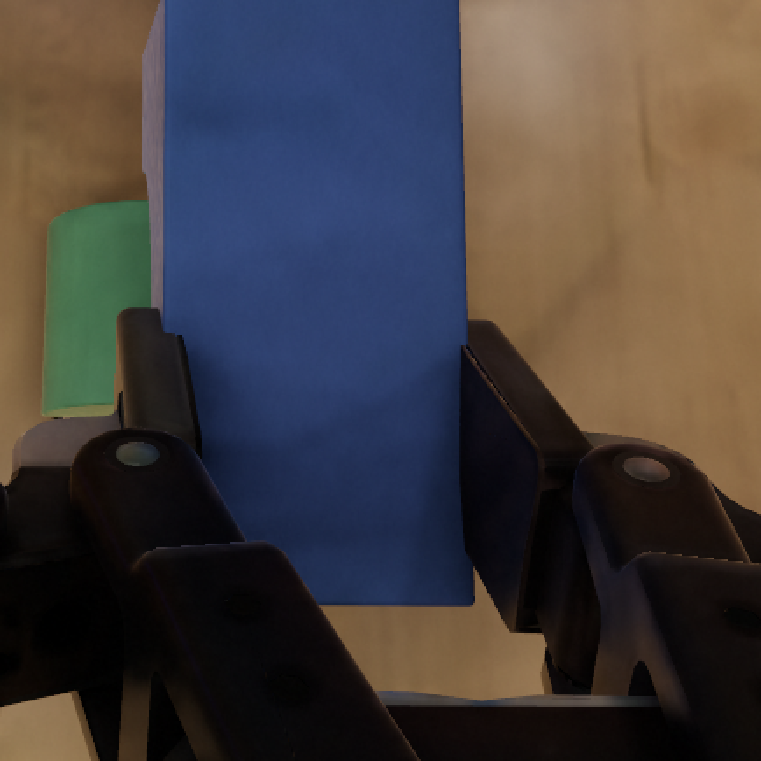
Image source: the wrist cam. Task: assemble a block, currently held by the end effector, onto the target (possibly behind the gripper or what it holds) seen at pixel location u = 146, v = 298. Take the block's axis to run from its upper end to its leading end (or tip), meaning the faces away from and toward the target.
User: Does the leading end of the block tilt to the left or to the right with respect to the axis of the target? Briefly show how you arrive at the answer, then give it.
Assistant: Leading end at [263, 301]
30 mm back along its center line: [304, 290]
If it were straight, that would be at [289, 246]
The difference has a component of 13.6 px to the right
At about 7.97 px/mm, that's 13.6 / 7.97 = 1.7 mm
Its upper end leans asin(1.7 / 30) = 3° that way, so its leading end points to the left
So: Left
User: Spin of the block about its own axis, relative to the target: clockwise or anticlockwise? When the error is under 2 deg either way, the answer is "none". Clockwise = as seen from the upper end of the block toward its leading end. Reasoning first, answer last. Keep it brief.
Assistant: Across its leading end, its midline runs from [261, 54] to [266, 558]
Matched to the target, that would run from [263, 54] to [264, 558]
So it's rolled about 0°
So: none
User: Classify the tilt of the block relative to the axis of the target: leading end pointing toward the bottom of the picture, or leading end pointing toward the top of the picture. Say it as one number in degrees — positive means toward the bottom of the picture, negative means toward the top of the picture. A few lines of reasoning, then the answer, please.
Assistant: Leading end at [263, 301]
30 mm back along its center line: [304, 290]
If it were straight, that would be at [289, 246]
The difference has a component of 42.1 px toward the bottom of the picture
At about 7.69 px/mm, that's 42.1 / 7.69 = 5.5 mm
Its upper end leans asin(5.5 / 30) = 11° that way, so its leading end points toward the top of the picture
So: -11
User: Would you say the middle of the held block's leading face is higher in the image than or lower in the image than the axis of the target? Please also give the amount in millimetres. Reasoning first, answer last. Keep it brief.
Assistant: Leading end at [263, 301], target at [146, 298]
Gap along the axis ≈ 25.3 mm
Pushed straight on, it lands at [247, 336]
Its miss has a component of 38.6 px toward the bottom of the picture
Scale that way ≈ 5.83 px/mm
Offset = 38.6 / 5.83 = 6.6 mm
So: 6.6 mm lower
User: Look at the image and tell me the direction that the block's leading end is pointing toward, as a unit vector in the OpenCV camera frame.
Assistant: [-0.03, 0.11, 0.99]
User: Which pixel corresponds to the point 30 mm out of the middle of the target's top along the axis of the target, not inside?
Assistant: [151, 251]
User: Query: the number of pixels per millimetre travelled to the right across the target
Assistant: 5.9
